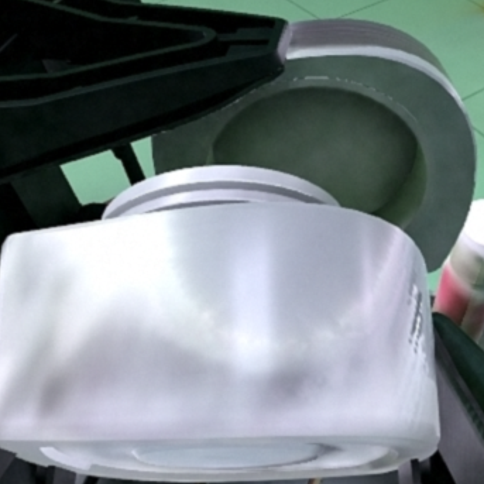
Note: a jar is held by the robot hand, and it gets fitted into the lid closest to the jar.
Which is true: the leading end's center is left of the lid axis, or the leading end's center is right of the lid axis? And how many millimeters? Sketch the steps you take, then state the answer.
Leading end at (223, 235), lid at (316, 185)
Gap along the axis ≈ 17.4 mm
Pushed straight in, it lands at (233, 164)
Its miss has a component of 83.8 px left
Scale that way ≈ 5.97 px/mm
Offset = 83.8 / 5.97 = 14.0 mm
=> 14.0 mm left
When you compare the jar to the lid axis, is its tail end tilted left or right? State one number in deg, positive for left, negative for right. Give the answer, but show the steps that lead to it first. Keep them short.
Leading end at (223, 235)
30 mm back along its center line: (225, 443)
If it were straight, that would be at (198, 415)
The difference has a component of 22.6 px right
At about 8.29 px/mm, that's 22.6 / 8.29 = 2.7 mm
Its tail end leans asin(2.7 / 30) = 5° that way, so its leading end points left
=> -5
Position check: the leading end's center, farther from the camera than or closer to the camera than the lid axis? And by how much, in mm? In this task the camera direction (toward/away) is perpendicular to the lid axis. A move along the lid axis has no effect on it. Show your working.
Leading end at (223, 235), lid at (316, 185)
Gap along the axis ≈ 17.4 mm
Pushed straight in, it lands at (233, 164)
Its miss has a component of 16.3 px closer to the camera
Scale that way ≈ 4.77 px/mm
Offset = 16.3 / 4.77 = 3.4 mm
=> 3.4 mm closer
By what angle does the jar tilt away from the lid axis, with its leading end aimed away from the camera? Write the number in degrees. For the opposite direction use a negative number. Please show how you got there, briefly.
If it were straight, the jar would be seen about 43° from end-on
It's seen about 62° from end-on
Its tail end leans 62 - 43 = 19° farther from the camera, so its leading end points closer to the camera
=> -19
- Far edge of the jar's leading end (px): (225, 284)
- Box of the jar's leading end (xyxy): [100, 165, 346, 284]
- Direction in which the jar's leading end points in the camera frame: [0.00, -0.91, 0.41]
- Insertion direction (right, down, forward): [0.10, -0.72, 0.69]
